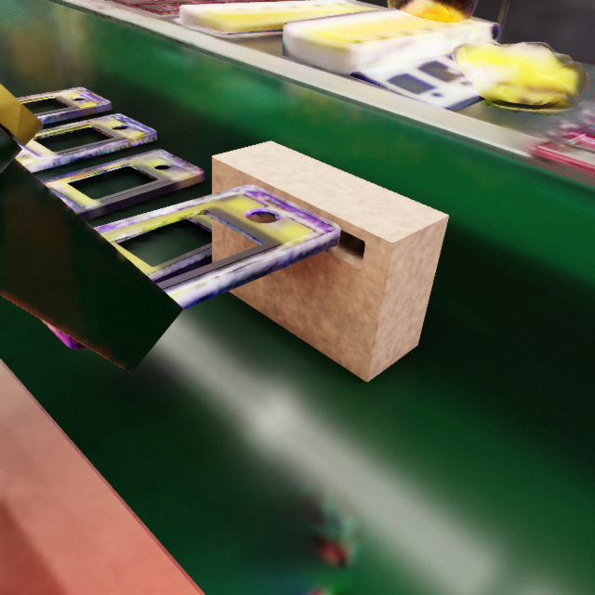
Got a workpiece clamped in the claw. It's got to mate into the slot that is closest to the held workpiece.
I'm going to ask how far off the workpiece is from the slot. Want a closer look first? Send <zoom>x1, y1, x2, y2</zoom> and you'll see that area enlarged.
<zoom>60, 80, 410, 430</zoom>
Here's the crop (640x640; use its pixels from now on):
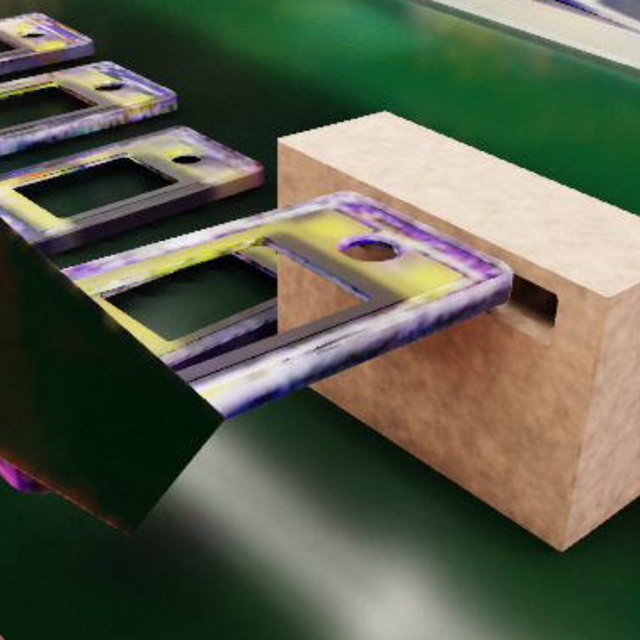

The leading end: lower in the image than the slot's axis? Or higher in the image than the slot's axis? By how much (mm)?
higher, 7 mm

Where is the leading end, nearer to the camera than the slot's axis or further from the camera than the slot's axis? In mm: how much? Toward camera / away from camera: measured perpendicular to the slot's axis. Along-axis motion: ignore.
further, 1 mm

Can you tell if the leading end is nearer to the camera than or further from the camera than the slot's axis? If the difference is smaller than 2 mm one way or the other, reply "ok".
ok

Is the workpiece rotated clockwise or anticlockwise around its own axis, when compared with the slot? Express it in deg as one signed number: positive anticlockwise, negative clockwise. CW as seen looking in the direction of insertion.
1

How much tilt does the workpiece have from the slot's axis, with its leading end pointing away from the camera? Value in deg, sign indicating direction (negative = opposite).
-1

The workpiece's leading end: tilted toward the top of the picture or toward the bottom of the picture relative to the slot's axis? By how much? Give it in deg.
down, 1°

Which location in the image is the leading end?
(430, 239)

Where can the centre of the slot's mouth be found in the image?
(450, 268)

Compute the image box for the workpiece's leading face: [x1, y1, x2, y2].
[353, 188, 518, 296]

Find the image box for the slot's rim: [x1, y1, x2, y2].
[357, 198, 559, 346]

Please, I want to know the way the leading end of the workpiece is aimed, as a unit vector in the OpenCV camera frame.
[0.72, -0.33, 0.61]

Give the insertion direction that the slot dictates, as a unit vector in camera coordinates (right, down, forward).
[0.70, -0.35, 0.63]

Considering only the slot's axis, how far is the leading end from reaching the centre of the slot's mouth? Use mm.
2 mm

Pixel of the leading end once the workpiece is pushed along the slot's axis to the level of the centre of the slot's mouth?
(435, 237)

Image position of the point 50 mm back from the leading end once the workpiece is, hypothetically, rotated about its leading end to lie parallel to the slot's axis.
(241, 309)

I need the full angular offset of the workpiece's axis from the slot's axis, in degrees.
2°
